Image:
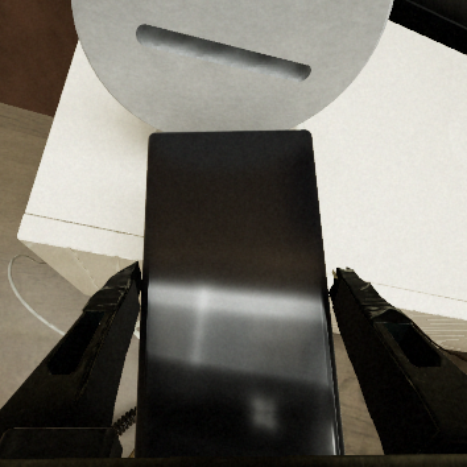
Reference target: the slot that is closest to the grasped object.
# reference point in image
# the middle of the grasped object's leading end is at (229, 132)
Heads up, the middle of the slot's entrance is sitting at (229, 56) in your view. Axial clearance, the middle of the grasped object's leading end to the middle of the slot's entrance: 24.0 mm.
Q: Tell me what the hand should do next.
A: Roll the grasped object 16.0 degrees clockwise, as seen from its rear end. Move the grasped object 0.9 mm right and 17.8 mm toward the camera. Then slide it straight in.
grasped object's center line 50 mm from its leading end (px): (232, 234)
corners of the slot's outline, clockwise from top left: (136, 21), (315, 66), (303, 83), (135, 44)
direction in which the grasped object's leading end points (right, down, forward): [-0.01, -0.97, 0.23]
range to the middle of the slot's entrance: 15.4 cm
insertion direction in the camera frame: [-0.01, -0.97, 0.22]
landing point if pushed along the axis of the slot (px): (228, 89)
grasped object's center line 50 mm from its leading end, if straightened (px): (232, 234)
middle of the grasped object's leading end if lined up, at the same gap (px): (230, 104)
